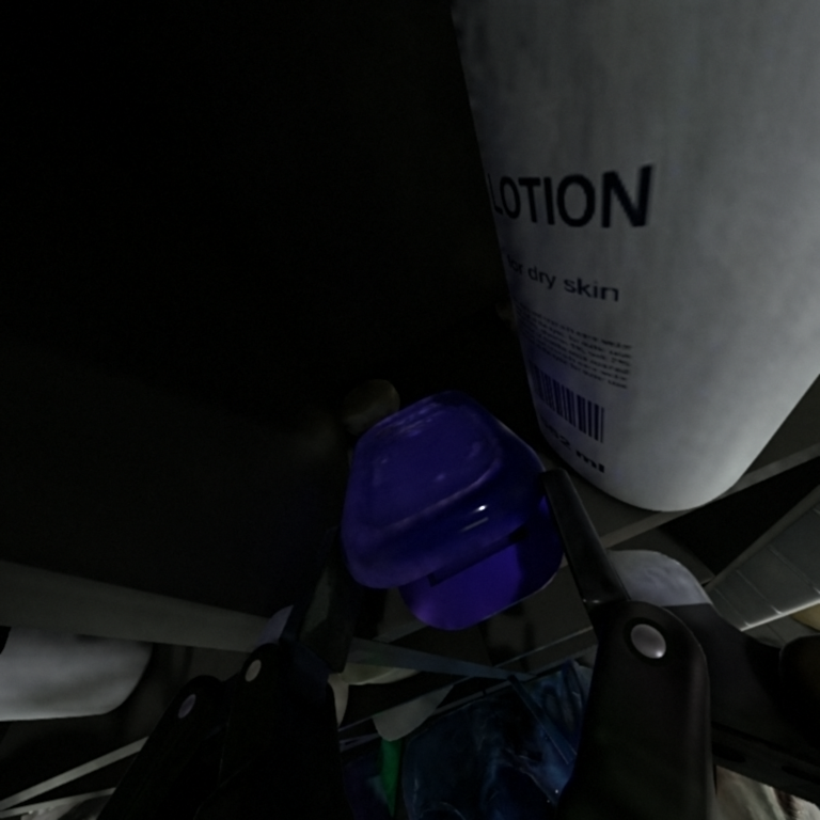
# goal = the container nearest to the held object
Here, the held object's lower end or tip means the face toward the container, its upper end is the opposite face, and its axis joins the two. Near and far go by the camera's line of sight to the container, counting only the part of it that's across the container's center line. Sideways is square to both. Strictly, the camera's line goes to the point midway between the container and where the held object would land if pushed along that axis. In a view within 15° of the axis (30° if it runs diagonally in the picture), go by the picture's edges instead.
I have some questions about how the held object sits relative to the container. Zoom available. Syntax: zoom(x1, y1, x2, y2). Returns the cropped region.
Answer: zoom(190, 210, 660, 680)
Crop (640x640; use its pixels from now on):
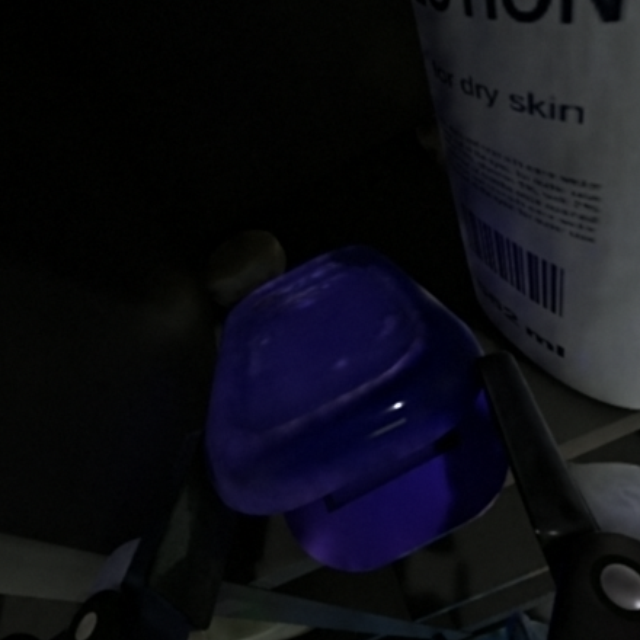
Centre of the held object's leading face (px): (320, 343)
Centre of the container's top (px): (346, 376)
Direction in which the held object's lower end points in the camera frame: [0.45, 0.84, 0.31]
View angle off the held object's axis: 62 degrees
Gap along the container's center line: 24.0 mm
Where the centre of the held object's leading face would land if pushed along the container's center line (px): (345, 377)
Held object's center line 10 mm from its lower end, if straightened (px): (308, 327)

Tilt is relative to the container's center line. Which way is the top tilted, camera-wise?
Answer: Away from the camera.

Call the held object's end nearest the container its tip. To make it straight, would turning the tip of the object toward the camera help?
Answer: No
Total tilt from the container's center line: 24 degrees
